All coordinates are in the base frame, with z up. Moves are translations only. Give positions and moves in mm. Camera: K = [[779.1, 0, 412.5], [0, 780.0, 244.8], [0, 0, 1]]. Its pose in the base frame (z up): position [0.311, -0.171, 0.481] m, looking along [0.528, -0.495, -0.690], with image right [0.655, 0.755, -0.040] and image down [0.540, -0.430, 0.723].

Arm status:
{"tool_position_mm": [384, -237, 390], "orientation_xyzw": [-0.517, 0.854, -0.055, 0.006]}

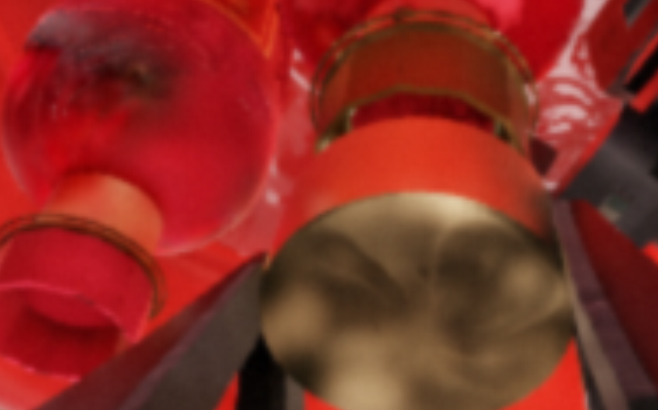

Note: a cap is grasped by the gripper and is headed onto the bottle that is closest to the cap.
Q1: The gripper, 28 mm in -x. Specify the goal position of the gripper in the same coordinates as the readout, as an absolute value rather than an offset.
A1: [356, -237, 390]
